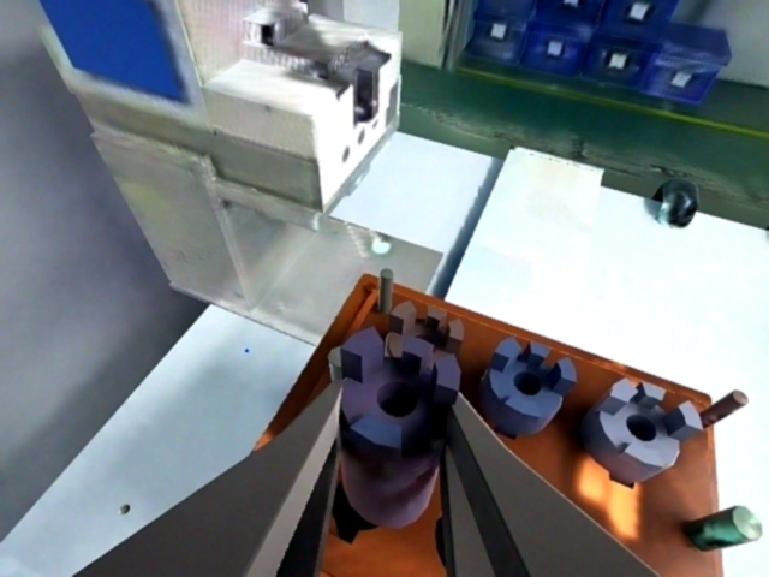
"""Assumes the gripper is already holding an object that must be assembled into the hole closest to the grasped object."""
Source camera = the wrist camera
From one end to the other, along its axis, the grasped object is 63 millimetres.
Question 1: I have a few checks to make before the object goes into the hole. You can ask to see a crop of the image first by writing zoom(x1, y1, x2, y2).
zoom(230, 270, 510, 550)
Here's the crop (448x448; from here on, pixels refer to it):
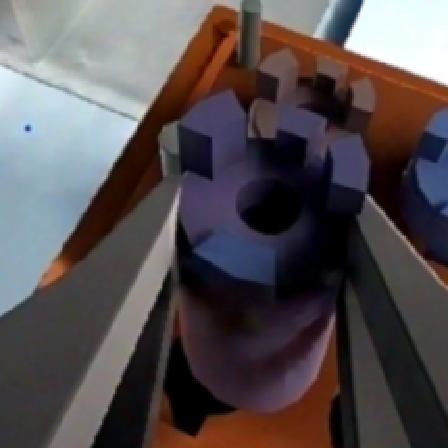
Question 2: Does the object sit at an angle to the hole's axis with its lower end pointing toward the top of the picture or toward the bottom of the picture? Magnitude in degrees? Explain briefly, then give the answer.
Lower end at (253, 338)
50 mm back along its center line: (263, 207)
If it were straight, that would be at (268, 245)
The difference has a component of 39.1 px toward the top of the picture
At about 6.27 px/mm, that's 39.1 / 6.27 = 6.2 mm
Its top leans asin(6.2 / 50) = 7° that way, so its lower end points toward the bottom of the picture
Answer: 7° down
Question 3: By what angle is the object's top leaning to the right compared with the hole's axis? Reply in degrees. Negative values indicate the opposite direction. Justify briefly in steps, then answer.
Lower end at (253, 338)
50 mm back along its center line: (263, 207)
If it were straight, that would be at (268, 245)
The difference has a component of 4.1 px to the left
At about 6.53 px/mm, that's 4.1 / 6.53 = 0.6 mm
Its top leans asin(0.6 / 50) = 1° that way, so its lower end points to the right
Answer: -1
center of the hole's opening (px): (212, 349)
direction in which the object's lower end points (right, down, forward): [-0.02, 0.72, 0.69]
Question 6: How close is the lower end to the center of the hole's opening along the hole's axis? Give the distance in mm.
Unclear from nearly end-on: about 0 to 17 mm. A side view would settle it.
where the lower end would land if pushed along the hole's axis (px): (251, 352)
